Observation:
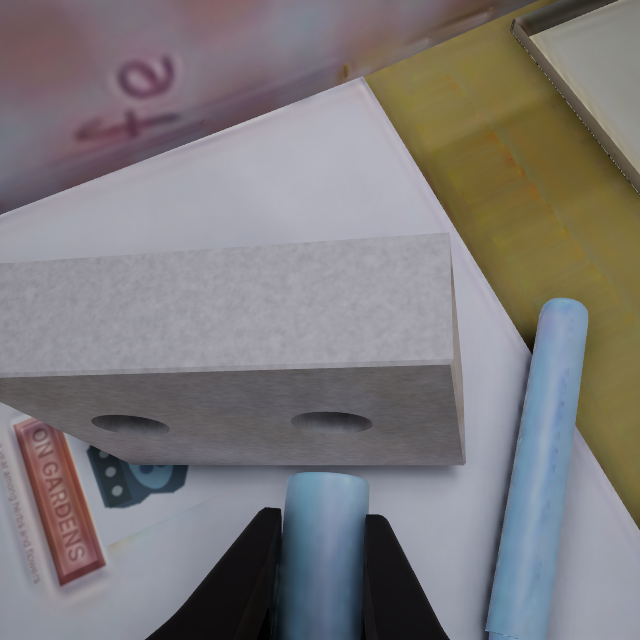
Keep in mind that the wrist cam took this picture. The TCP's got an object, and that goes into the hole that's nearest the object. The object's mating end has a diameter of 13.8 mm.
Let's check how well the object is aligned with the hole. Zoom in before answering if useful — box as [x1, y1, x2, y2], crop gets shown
[150, 280, 510, 640]
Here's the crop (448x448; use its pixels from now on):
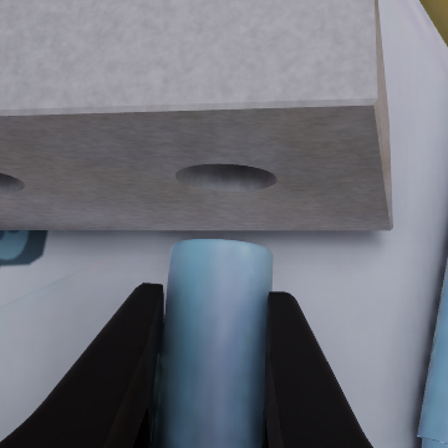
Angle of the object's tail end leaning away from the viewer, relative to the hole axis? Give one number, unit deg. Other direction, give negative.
0
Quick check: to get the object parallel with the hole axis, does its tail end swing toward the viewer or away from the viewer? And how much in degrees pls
0°
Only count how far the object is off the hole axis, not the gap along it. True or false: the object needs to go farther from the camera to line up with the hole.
True
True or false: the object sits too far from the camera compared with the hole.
False
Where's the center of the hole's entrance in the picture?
[226, 178]
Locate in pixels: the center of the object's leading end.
[221, 248]
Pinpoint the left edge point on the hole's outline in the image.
[175, 175]
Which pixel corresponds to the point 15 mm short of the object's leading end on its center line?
[214, 367]
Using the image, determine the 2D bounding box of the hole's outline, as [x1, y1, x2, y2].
[175, 163, 277, 191]
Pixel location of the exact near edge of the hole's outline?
[226, 163]
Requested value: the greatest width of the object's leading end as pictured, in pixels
103
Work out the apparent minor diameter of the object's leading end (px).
19
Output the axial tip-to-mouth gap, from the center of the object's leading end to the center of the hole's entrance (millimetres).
11
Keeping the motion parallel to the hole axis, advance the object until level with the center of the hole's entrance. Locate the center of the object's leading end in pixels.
[225, 166]
